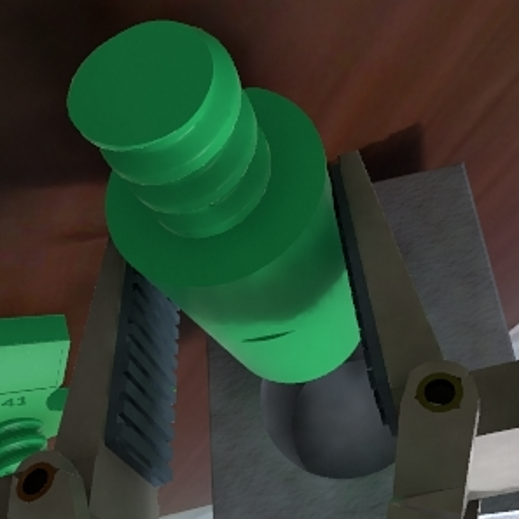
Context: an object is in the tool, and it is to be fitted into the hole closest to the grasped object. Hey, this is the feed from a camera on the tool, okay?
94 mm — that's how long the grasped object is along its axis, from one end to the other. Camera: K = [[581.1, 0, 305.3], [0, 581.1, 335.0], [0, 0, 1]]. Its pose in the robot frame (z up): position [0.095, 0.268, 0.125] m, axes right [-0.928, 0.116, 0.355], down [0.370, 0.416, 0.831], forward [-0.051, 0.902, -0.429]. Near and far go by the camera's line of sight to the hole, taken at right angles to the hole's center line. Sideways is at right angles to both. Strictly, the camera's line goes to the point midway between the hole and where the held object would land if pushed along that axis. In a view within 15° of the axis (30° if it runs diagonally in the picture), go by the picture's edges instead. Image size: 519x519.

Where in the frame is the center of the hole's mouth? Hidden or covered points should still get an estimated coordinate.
[343, 390]

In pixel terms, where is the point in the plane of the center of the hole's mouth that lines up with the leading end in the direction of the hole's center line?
[296, 314]

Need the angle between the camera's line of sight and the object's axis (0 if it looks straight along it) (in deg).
24.9 degrees

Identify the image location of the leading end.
[294, 312]

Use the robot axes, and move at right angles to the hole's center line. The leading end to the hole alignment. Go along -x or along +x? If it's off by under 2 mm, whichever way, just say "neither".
-x

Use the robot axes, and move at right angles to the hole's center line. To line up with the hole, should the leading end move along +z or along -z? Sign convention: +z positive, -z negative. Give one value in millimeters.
+27

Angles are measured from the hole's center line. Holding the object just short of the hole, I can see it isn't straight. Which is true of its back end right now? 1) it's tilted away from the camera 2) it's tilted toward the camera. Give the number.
2

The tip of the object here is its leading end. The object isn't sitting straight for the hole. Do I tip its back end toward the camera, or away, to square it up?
Away

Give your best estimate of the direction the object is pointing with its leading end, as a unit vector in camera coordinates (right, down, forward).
[0.21, 0.32, 0.92]

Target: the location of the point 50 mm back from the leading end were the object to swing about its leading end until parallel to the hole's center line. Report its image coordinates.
[237, 215]

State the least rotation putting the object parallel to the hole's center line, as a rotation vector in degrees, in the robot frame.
[3, 0, 0]

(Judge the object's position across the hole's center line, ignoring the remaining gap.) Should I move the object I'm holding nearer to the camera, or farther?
I should move it nearer.

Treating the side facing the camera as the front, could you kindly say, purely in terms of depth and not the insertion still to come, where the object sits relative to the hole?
Behind it
